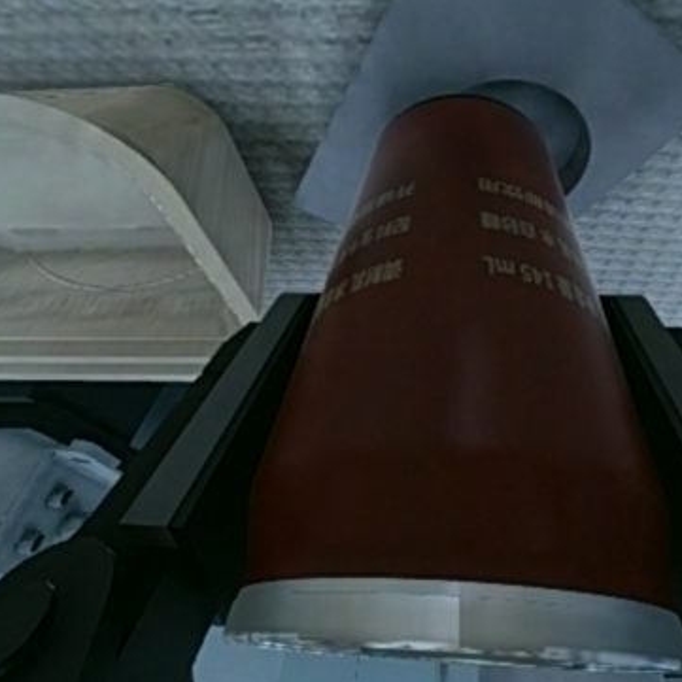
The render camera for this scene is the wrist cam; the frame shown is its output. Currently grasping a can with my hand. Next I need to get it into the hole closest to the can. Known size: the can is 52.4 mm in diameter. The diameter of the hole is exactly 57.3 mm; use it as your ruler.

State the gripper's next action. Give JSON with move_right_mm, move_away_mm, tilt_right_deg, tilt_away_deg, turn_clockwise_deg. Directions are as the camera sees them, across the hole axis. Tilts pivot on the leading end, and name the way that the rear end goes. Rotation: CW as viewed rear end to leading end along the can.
{"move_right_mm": 13.2, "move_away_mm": 6.3, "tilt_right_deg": 1, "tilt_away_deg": 2, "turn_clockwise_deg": 0}
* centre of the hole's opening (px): (501, 161)
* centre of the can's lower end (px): (460, 175)
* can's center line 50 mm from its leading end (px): (458, 332)
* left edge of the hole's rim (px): (416, 168)
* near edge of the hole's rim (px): (498, 80)
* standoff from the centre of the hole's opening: 14 mm
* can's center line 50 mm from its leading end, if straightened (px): (461, 336)
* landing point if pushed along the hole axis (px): (460, 149)
